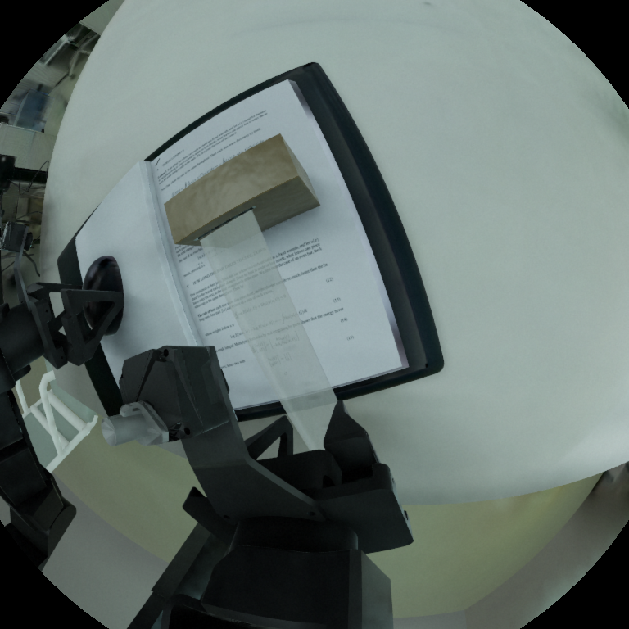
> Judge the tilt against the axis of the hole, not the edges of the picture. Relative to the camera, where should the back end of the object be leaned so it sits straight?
Toward the camera

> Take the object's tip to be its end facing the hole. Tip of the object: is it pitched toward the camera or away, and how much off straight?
Toward, 7°

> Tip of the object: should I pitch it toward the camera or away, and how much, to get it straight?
Away, 7°

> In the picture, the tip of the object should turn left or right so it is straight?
right

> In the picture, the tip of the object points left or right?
left
